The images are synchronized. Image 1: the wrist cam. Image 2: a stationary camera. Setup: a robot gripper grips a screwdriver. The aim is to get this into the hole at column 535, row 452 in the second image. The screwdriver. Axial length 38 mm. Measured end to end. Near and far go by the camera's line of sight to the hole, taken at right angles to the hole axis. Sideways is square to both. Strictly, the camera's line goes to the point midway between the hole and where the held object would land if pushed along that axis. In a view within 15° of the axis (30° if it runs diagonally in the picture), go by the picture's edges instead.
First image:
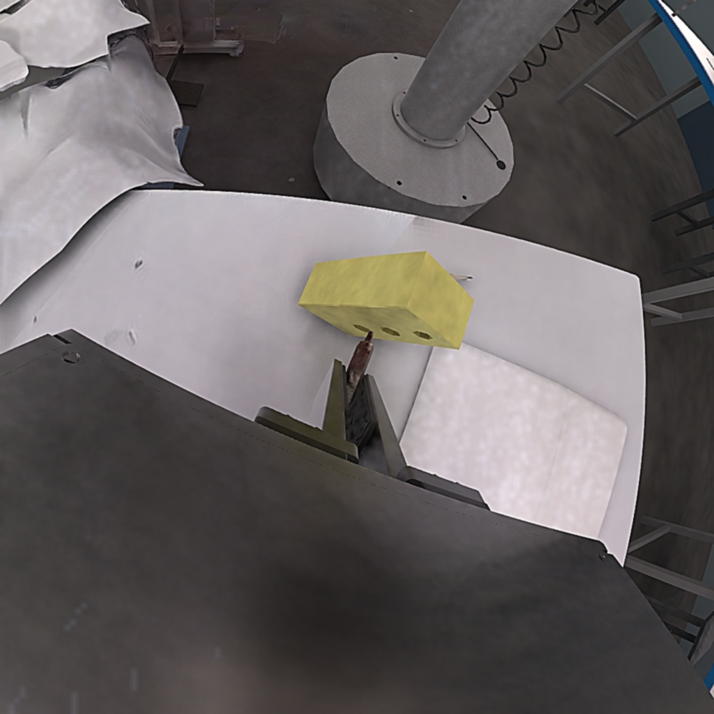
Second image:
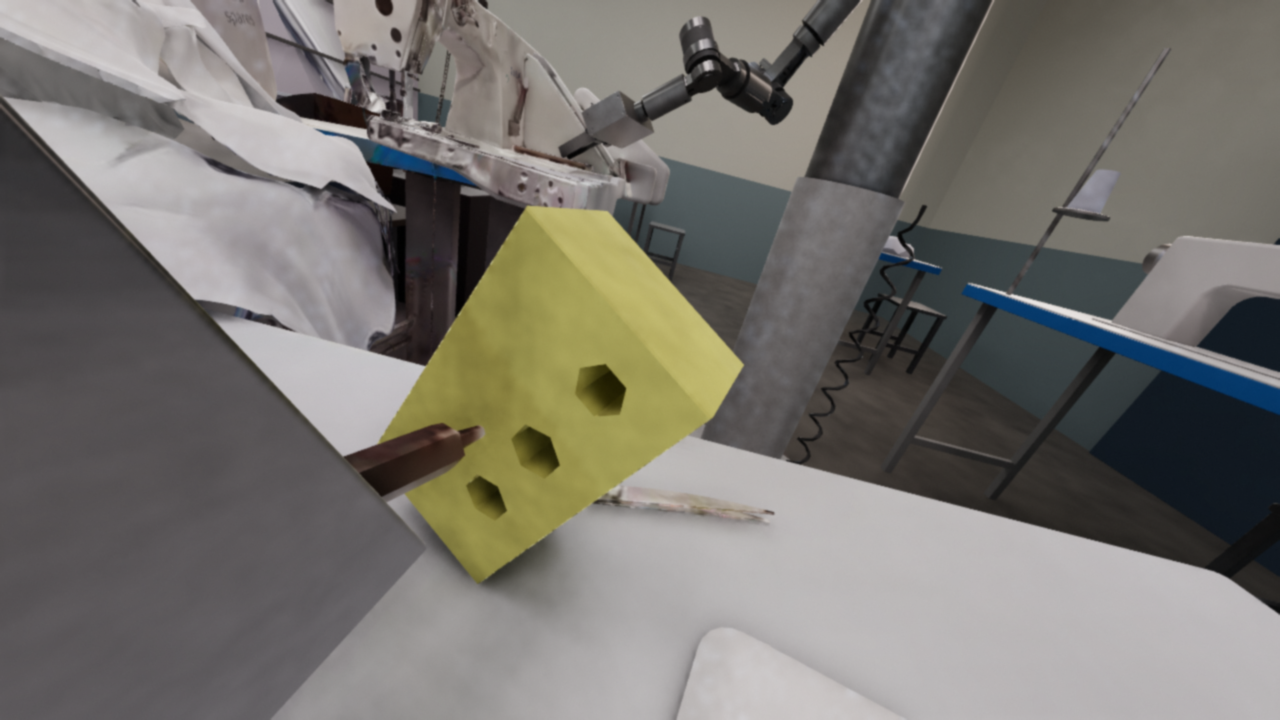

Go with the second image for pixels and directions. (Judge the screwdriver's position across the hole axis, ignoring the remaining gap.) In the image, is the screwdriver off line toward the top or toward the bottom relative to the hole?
Toward the top

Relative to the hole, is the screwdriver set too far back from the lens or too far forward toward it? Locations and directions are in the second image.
Too far back from the lens, 4 mm.

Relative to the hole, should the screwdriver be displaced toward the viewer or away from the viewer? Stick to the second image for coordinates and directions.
Toward the viewer

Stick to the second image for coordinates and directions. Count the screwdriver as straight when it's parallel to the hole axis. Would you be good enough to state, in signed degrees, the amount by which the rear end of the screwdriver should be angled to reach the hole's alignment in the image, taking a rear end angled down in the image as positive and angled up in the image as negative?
+6.2°

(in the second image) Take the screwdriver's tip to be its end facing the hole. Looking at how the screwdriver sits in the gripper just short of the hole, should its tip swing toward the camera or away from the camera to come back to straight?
Its tip should swing 3.9° toward the camera.
